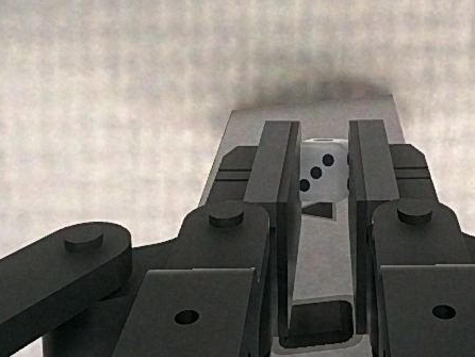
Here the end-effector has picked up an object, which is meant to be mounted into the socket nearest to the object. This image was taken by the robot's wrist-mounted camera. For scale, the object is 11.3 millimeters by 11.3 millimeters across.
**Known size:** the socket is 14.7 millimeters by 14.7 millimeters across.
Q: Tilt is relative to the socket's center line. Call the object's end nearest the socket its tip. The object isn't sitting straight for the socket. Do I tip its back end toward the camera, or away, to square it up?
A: Toward
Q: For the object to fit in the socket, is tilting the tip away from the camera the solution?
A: Yes
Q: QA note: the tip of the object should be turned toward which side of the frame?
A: Right
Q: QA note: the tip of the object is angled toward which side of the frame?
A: Left
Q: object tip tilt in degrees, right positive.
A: -6
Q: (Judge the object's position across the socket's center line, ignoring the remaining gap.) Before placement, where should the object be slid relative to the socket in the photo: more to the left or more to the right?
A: It should be slid more to the left.
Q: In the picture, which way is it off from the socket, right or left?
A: right
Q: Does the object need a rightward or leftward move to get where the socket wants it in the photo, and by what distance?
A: Leftward, 4 mm
